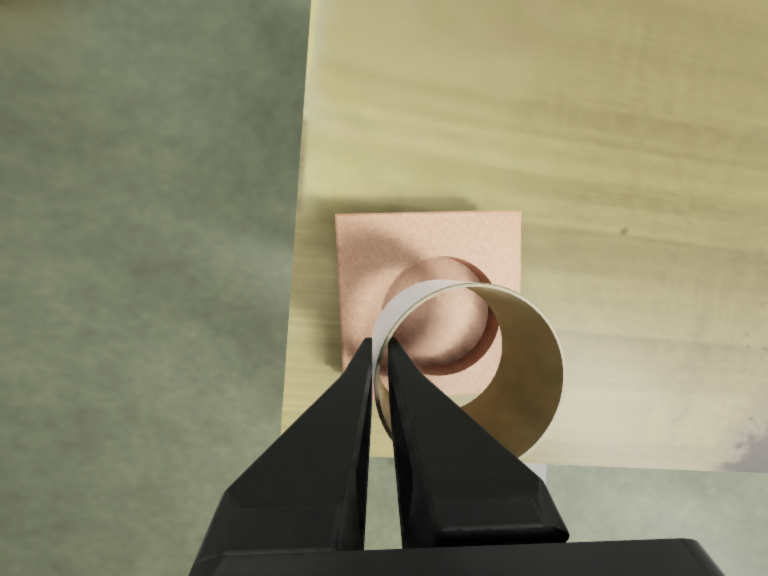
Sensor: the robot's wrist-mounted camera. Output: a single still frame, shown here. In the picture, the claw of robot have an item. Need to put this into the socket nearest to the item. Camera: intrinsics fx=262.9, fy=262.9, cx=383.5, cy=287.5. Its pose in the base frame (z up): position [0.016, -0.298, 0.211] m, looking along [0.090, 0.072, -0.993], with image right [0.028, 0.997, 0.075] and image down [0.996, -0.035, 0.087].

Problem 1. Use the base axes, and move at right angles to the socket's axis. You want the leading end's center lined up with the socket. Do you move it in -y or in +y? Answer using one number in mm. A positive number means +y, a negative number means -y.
8.7

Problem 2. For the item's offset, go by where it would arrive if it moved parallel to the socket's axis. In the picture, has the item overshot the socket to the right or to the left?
It has overshot to the left.

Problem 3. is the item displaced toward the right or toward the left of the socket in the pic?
toward the left

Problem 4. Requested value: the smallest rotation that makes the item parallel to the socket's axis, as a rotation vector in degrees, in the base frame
[0, 2, 0]

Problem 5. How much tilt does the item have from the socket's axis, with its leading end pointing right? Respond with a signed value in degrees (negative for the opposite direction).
0

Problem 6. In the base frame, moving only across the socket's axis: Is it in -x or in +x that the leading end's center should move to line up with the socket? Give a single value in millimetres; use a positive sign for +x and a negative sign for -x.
-13.2

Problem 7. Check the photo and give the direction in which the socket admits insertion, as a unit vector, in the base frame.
[0.00, 0.00, -1.00]

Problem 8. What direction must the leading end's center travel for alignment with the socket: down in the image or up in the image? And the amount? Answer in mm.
Up, 13.5 mm

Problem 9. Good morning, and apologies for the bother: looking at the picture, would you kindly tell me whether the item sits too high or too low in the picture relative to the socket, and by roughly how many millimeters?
Too low, by 13.5 mm

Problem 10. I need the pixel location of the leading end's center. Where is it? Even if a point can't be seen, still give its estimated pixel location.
(438, 347)

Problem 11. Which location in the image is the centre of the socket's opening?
(441, 317)

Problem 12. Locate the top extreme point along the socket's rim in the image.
(442, 256)

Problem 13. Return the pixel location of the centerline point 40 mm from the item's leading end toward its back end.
(465, 374)

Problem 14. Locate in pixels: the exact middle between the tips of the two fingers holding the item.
(380, 348)

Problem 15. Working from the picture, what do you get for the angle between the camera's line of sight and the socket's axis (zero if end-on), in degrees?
20°

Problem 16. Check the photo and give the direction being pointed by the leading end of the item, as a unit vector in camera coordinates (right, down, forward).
[-0.08, -0.06, 1.00]

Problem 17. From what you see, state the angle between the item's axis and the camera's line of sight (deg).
23°

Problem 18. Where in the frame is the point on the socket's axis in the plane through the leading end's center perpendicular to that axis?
(453, 325)

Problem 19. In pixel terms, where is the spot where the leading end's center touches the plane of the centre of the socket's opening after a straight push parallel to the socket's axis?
(429, 337)
